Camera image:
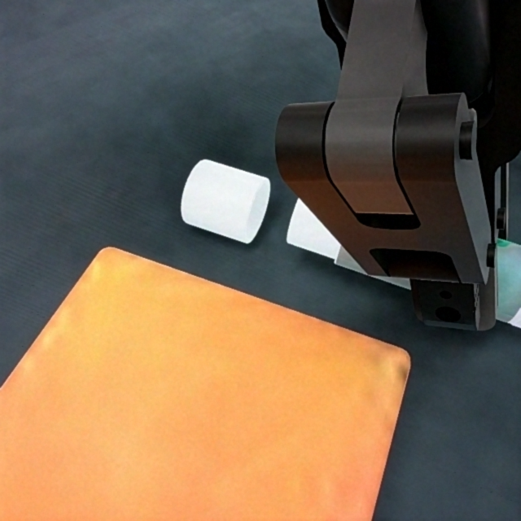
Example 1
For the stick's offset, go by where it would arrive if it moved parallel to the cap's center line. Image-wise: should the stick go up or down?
Down

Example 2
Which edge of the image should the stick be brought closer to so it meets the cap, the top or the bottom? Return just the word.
bottom

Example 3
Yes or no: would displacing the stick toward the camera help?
No

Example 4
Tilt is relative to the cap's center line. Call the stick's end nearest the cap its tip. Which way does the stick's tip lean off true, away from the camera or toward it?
Toward

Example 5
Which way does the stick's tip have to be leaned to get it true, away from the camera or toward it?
Away

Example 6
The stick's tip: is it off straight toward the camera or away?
Toward, by 2°.
